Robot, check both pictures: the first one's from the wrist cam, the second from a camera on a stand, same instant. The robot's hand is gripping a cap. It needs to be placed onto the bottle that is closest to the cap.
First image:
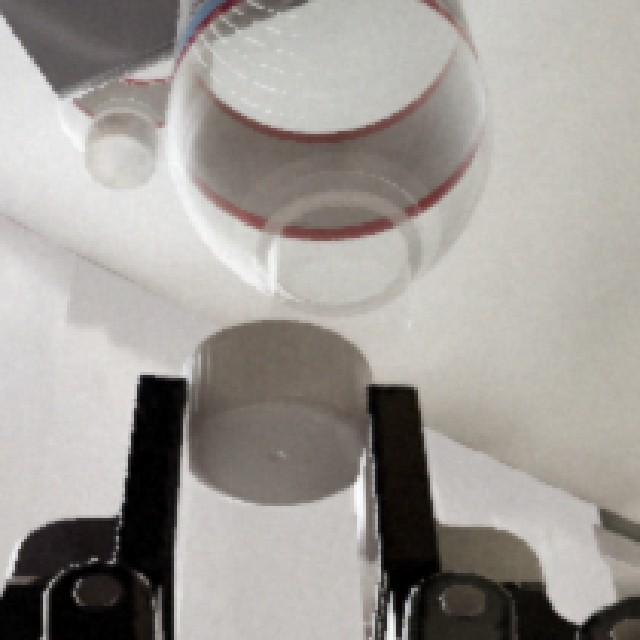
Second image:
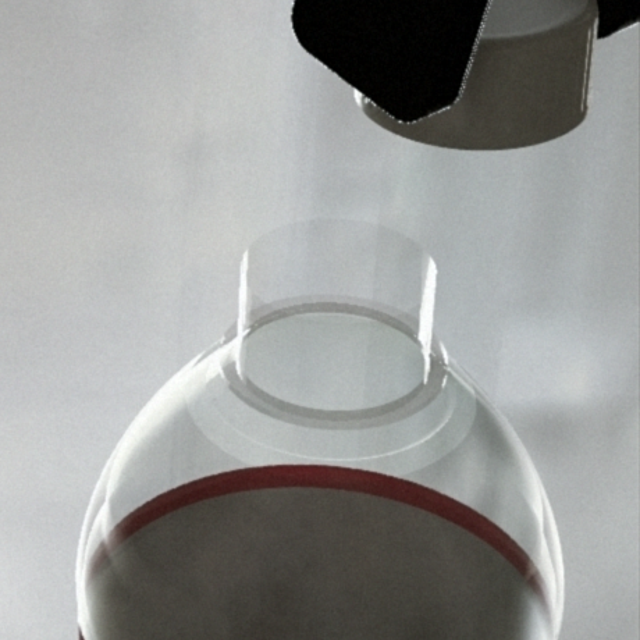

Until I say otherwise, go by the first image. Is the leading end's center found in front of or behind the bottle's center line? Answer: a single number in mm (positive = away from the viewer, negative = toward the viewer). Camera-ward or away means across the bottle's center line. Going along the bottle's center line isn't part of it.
-9

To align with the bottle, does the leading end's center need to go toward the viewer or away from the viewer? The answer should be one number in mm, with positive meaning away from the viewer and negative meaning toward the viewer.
9

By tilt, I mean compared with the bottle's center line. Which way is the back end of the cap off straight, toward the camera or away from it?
Away from the camera, by 2°.

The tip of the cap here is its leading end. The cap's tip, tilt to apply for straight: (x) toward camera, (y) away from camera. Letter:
y
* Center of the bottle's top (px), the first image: [339, 260]
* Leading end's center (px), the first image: [276, 384]
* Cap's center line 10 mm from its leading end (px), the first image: [276, 440]
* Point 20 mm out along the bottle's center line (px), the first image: [345, 343]
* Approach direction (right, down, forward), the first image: [-0.04, -0.60, 0.80]
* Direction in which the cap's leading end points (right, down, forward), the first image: [-0.02, -0.64, 0.77]
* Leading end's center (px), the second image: [472, 94]
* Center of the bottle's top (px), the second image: [332, 354]
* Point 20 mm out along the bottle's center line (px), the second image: [343, 219]
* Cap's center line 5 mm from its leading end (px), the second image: [475, 56]
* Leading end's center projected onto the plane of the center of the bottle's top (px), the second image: [445, 349]
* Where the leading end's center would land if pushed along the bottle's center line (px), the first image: [273, 221]

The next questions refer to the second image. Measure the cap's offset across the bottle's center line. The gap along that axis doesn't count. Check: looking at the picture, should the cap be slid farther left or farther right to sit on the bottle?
Farther left

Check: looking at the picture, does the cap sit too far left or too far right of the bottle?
Too far right

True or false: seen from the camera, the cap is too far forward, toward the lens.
False
